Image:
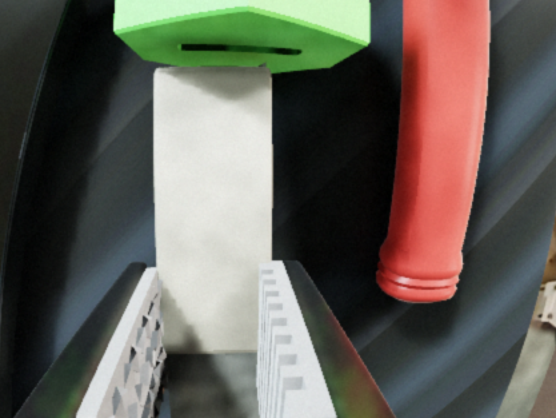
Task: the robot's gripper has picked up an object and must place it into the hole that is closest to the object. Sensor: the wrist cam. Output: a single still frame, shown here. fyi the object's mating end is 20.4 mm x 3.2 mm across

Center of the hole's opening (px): [239, 48]
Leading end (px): [214, 60]
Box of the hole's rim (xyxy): [176, 44, 304, 55]
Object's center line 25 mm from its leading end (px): [211, 205]
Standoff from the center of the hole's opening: 4 mm
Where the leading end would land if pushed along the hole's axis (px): [215, 39]
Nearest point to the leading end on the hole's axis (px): [239, 67]
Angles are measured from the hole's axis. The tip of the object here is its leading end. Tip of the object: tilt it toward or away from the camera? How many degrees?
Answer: Toward, 7°
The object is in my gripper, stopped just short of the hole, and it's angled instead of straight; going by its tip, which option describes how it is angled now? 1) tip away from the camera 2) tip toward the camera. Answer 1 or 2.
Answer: 1
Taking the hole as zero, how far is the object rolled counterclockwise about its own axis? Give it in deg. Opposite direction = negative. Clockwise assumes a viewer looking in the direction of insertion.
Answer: -2
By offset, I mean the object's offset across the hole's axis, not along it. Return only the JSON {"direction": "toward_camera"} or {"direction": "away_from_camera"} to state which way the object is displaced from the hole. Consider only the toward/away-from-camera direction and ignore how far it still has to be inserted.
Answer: {"direction": "toward_camera"}
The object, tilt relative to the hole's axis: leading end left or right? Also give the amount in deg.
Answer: 1° left
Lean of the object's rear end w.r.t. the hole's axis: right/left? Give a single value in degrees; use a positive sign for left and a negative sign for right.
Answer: -1
